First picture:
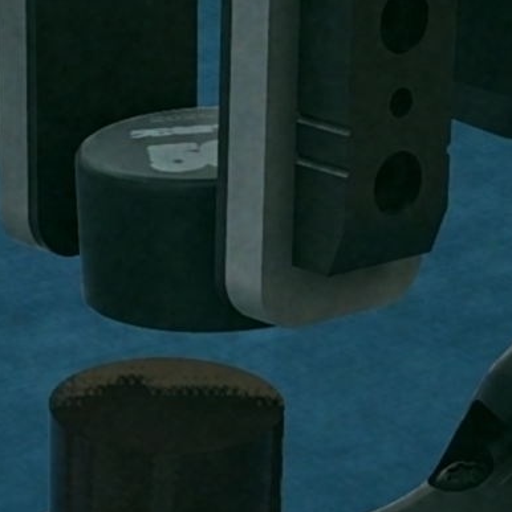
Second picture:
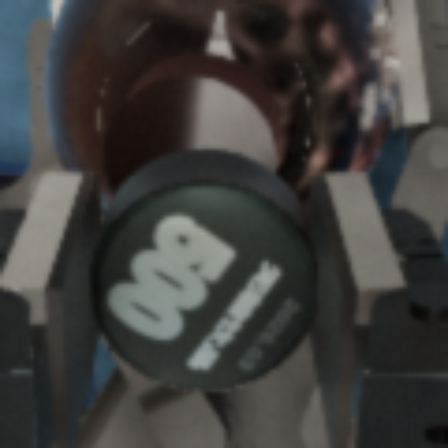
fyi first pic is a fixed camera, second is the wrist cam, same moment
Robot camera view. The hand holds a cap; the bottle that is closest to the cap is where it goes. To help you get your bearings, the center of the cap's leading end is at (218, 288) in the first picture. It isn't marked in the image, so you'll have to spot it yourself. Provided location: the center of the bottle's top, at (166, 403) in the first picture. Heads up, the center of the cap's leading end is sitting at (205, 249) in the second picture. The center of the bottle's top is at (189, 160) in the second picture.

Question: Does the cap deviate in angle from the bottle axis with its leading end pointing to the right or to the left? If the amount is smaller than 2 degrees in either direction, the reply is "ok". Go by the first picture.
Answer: right
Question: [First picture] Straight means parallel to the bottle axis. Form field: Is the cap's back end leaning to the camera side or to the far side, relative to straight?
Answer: The back end leans 4.1° to the far side.
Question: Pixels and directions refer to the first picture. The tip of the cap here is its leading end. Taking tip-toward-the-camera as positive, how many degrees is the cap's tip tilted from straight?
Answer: 4.1 degrees
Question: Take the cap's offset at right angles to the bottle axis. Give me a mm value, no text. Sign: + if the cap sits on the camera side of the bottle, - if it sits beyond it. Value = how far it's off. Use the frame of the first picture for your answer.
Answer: -8.8
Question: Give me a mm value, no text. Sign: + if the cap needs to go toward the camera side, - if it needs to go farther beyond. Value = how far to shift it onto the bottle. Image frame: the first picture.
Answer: 8.8
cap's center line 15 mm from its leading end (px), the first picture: (212, 148)
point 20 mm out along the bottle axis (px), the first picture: (168, 220)
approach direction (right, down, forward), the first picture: [0.01, 0.90, 0.43]
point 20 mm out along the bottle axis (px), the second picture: (171, 204)
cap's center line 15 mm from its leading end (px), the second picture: (204, 291)
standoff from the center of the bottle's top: 9.1 mm
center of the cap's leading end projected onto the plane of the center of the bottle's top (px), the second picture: (211, 227)
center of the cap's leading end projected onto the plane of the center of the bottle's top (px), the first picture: (216, 368)
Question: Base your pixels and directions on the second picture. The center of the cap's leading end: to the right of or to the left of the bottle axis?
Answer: right
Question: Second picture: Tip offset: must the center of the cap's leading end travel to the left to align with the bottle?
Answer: yes
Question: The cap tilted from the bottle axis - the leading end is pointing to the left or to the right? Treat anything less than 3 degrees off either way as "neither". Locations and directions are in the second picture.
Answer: left
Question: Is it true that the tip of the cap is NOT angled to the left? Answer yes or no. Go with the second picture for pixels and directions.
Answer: no
